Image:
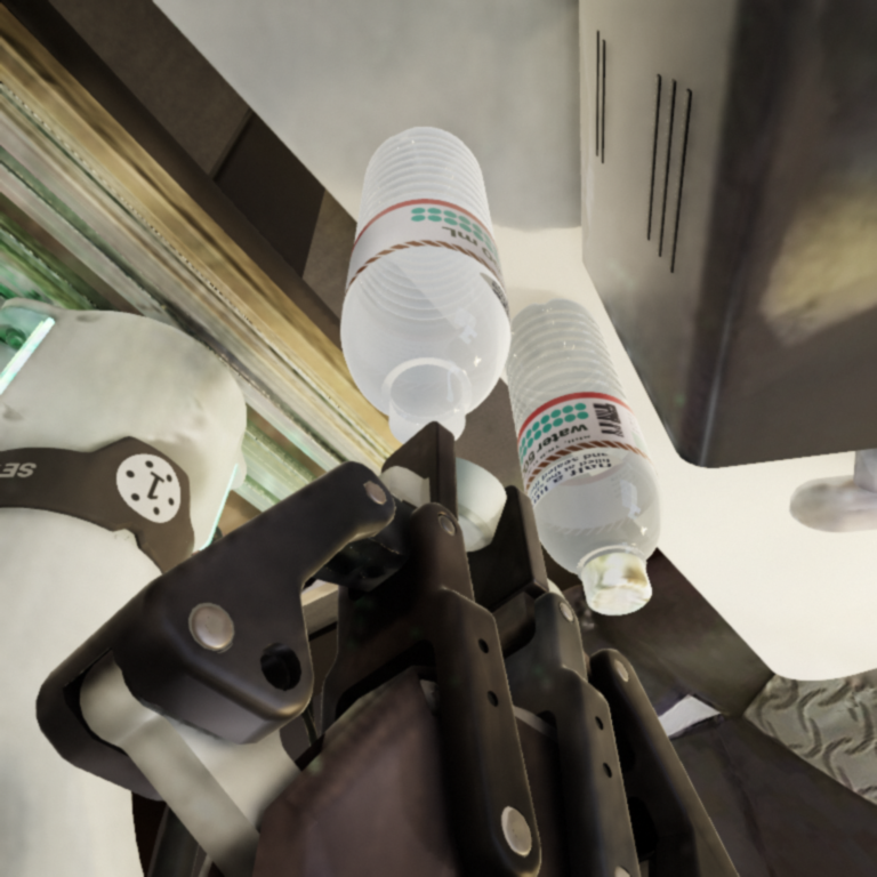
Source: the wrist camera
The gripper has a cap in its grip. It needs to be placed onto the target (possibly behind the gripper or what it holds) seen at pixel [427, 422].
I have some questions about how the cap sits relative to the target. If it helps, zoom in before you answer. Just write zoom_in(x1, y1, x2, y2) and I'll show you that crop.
zoom_in(340, 350, 590, 600)
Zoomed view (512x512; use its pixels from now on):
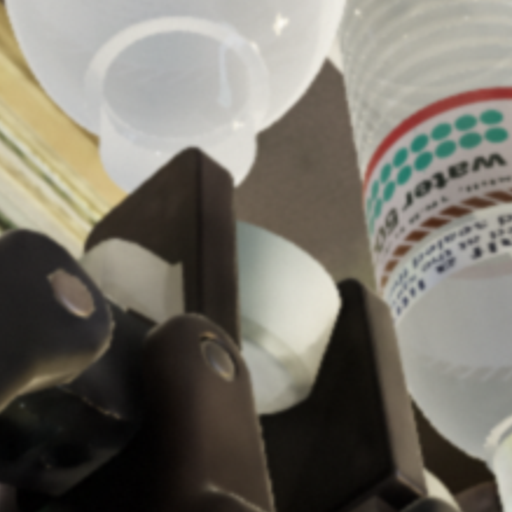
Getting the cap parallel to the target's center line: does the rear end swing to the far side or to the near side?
Near side
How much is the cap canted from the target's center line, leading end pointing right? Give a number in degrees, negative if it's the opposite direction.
22
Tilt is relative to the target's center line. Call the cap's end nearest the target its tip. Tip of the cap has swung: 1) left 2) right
2
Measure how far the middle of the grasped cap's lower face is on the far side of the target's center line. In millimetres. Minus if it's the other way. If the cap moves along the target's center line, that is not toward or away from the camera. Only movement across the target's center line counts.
-2.6
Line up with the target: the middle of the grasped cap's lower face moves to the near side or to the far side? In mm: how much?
2.6 mm to the far side
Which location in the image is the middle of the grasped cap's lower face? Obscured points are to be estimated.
(244, 277)
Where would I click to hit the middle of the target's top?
(177, 150)
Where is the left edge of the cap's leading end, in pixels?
(150, 248)
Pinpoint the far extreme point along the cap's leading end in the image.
(250, 328)
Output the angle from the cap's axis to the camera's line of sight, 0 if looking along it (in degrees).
61
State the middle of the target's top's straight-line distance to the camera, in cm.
19.9 cm
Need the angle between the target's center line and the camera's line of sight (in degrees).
42
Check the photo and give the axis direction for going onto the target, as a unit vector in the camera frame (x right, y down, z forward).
[-0.02, -0.68, 0.73]
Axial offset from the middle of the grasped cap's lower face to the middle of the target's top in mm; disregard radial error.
29.2 mm
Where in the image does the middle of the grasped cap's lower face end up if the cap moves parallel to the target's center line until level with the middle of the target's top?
(234, 135)
